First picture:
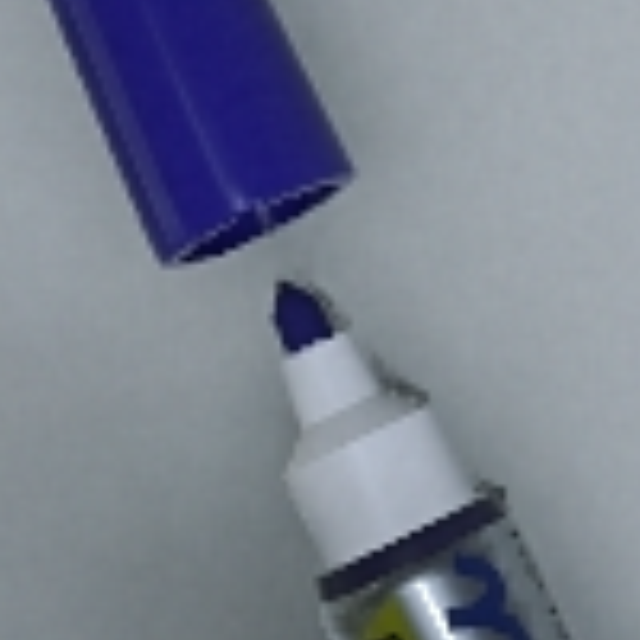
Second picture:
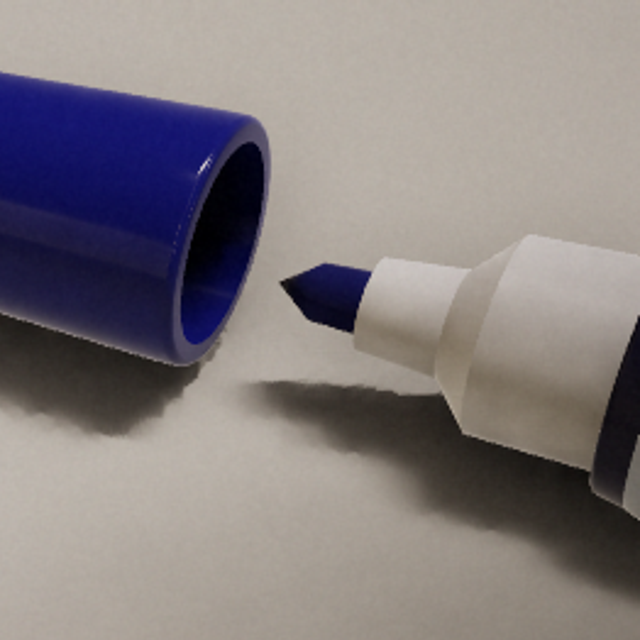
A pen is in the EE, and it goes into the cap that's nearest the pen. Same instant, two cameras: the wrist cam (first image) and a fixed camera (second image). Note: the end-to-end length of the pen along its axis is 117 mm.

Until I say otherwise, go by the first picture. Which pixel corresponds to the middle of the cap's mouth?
(260, 223)

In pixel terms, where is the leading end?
(279, 276)

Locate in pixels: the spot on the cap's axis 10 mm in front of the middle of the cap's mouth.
(309, 326)

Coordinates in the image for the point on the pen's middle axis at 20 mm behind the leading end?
(377, 482)

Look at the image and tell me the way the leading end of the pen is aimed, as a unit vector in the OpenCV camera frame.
[-0.43, -0.90, -0.03]

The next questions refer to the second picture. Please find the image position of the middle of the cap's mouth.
(223, 244)

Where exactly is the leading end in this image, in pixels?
(278, 282)

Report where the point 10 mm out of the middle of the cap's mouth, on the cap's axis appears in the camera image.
(354, 275)

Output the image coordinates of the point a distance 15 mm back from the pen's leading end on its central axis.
(483, 332)

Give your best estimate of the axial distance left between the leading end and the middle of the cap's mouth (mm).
4.8

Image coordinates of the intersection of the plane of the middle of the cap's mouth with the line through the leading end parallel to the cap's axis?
(216, 267)

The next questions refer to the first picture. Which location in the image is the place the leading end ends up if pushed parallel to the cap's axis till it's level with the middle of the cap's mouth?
(256, 227)

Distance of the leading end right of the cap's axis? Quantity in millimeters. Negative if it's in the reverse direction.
-0.5

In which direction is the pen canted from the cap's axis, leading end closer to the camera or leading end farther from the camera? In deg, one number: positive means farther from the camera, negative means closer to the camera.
0

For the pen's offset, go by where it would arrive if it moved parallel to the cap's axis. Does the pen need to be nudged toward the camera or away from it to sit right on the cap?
Toward it

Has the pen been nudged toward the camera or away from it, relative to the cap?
Away from it
